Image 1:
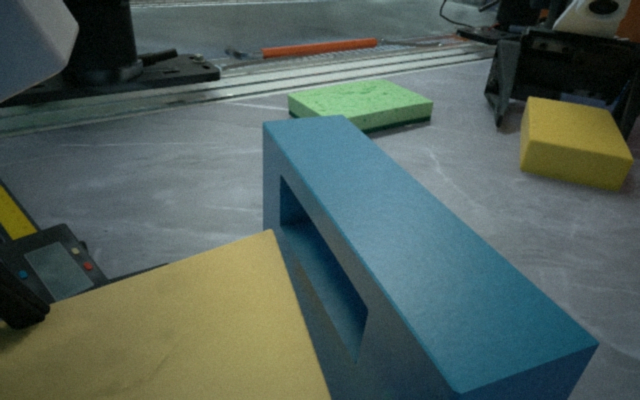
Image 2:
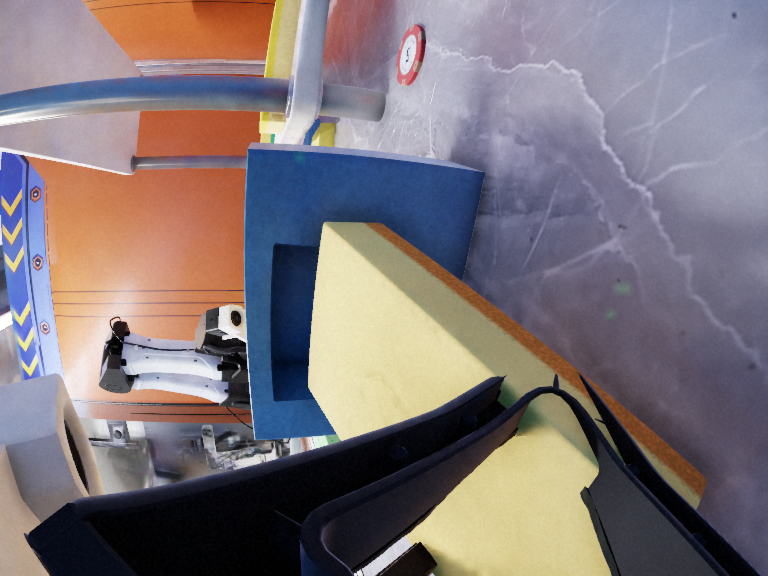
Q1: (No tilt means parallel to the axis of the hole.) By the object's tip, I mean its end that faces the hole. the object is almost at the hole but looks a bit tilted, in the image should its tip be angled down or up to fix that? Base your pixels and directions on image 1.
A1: its tip should be angled down.

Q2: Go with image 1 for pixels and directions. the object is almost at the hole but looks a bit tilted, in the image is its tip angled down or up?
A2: its tip is angled up.

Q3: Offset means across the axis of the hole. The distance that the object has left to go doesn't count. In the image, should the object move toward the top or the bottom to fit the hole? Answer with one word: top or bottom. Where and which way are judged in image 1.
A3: top

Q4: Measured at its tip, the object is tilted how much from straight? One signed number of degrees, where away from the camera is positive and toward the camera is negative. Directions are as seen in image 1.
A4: -14°

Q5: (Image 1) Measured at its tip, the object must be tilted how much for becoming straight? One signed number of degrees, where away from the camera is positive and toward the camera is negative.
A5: +14°
